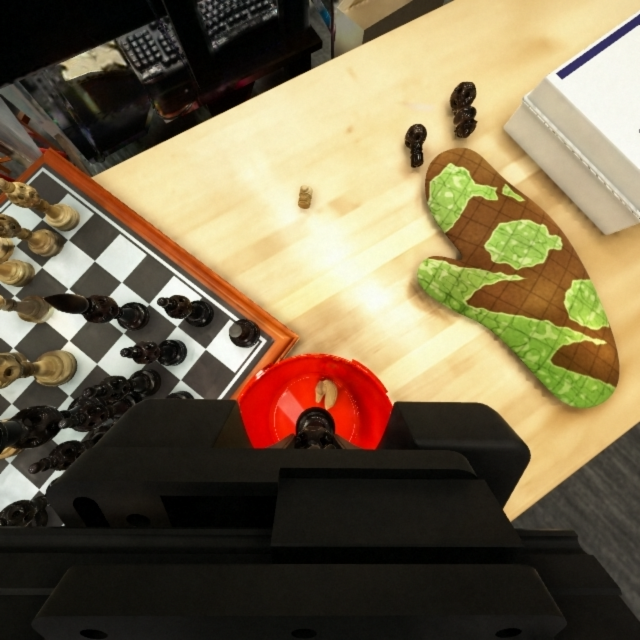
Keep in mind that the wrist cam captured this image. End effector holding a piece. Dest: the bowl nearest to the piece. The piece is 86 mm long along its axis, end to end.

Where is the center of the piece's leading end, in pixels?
(315, 427)
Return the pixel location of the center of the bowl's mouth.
(314, 443)
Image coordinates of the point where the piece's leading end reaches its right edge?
(335, 427)
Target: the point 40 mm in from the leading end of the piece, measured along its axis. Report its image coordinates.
(316, 445)
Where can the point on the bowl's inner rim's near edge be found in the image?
(313, 355)
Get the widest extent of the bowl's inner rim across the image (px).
184 px
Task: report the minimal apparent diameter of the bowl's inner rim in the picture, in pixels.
171 px
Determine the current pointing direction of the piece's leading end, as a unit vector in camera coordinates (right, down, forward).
[-0.03, 0.16, 0.99]
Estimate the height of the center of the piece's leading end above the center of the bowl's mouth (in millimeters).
3.4 mm
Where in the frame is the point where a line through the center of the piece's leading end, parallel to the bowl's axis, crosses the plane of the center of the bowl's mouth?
(315, 426)
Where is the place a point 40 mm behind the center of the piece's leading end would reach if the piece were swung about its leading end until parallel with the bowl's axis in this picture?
(315, 446)
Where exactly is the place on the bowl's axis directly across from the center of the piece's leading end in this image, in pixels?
(314, 445)
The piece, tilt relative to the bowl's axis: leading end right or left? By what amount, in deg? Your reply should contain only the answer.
Left, 0.1°
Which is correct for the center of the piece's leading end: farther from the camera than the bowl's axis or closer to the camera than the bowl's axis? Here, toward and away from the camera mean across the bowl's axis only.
Closer
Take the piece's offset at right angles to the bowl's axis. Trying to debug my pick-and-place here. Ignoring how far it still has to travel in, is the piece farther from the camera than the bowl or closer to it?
Closer
